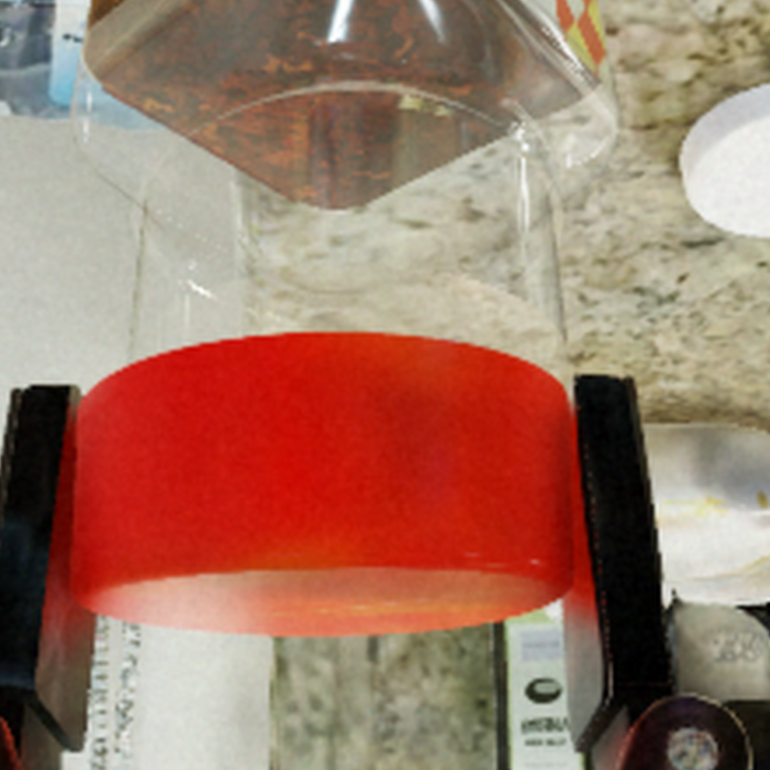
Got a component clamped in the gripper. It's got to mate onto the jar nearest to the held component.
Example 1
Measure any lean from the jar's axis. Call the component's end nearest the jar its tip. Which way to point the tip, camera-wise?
Away from the camera.
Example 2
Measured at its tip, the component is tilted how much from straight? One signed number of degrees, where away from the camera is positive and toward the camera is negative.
-6°
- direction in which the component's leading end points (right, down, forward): [0.00, -0.97, 0.26]
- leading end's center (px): (323, 417)
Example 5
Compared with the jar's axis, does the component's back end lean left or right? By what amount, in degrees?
0°
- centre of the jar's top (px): (347, 381)
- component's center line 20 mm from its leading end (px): (324, 589)
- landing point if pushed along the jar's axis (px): (323, 390)
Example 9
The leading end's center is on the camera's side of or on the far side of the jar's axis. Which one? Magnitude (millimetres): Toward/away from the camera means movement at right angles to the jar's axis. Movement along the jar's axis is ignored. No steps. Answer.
far side, 2.2 mm
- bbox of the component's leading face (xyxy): [78, 326, 567, 478]
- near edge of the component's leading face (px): (319, 323)
